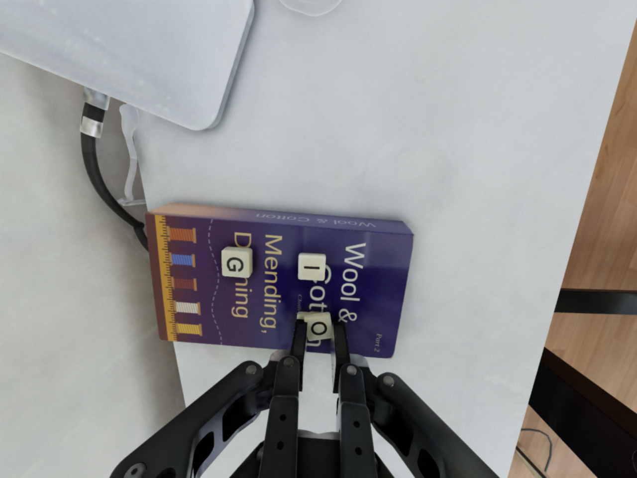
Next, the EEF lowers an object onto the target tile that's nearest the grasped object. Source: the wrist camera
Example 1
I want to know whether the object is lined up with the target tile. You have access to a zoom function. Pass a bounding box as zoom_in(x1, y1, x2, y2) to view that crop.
zoom_in(270, 290, 370, 390)
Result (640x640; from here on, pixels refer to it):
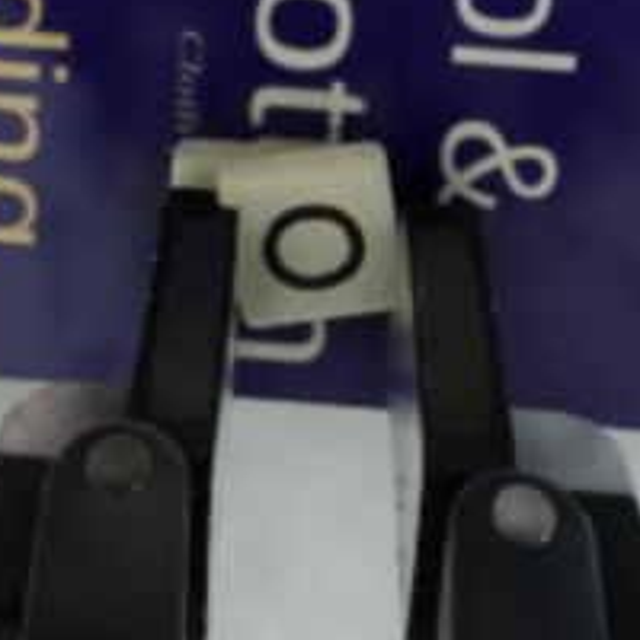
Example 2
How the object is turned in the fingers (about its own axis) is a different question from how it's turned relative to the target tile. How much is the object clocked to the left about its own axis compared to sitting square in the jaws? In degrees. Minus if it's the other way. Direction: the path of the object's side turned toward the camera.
14
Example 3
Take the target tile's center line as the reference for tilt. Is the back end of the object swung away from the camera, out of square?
No
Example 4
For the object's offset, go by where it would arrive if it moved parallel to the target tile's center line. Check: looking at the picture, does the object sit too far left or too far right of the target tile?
Too far right
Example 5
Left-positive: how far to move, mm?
7.4 mm
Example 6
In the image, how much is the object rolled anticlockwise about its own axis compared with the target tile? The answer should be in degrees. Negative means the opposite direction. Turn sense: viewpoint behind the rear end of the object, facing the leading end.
14
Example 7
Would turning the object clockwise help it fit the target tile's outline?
Yes.
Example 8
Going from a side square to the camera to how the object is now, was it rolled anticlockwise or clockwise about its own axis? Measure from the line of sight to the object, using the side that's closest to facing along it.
anticlockwise
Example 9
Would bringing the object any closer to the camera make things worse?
Yes
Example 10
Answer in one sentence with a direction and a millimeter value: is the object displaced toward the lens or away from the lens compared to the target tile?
It is displaced 3.4 mm toward the lens.
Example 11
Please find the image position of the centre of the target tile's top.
(249, 235)
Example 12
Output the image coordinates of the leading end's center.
(313, 225)
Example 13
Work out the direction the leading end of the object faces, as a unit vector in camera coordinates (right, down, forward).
[0.01, -0.18, 0.98]
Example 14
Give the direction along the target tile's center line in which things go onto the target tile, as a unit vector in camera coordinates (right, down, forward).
[0.02, -0.24, 0.97]
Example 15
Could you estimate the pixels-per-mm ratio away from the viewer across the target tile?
7.4
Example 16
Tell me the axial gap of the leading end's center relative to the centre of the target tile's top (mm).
1.9 mm
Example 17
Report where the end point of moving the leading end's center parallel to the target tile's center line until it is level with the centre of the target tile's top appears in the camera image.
(313, 214)
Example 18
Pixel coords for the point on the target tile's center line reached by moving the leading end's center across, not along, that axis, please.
(248, 245)
